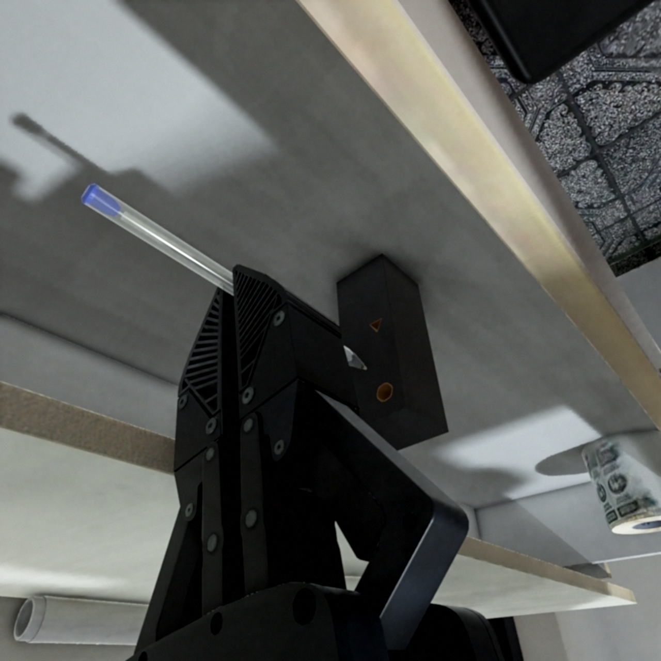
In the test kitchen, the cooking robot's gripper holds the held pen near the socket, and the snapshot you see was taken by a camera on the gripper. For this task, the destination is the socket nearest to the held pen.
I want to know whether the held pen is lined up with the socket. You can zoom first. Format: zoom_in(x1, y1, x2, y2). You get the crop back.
zoom_in(330, 340, 430, 440)
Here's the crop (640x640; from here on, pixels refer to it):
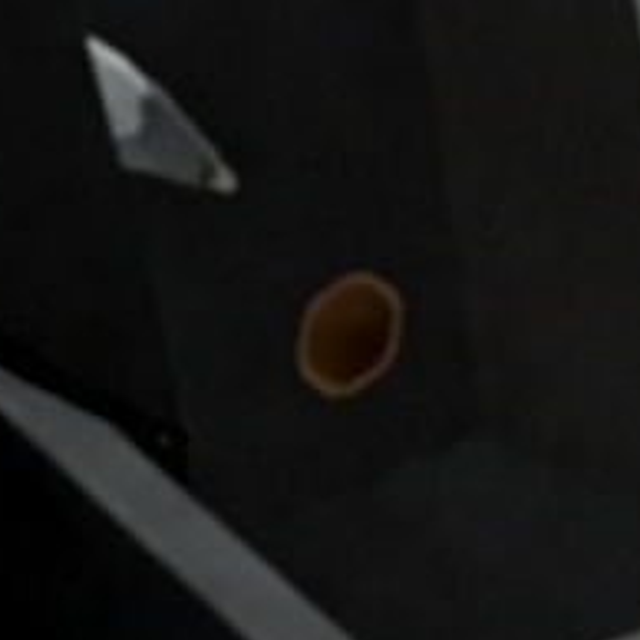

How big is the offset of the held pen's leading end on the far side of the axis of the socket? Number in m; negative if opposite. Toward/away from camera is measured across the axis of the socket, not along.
+0.0055

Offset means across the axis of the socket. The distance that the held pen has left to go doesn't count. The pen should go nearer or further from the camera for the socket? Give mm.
Nearer, 5.5 mm.
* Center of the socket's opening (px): [348, 334]
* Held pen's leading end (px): [230, 184]
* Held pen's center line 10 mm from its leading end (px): [148, 132]
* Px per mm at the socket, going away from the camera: 9.3
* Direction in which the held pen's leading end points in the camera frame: [0.68, 0.45, 0.59]
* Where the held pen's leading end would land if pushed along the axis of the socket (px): [339, 250]
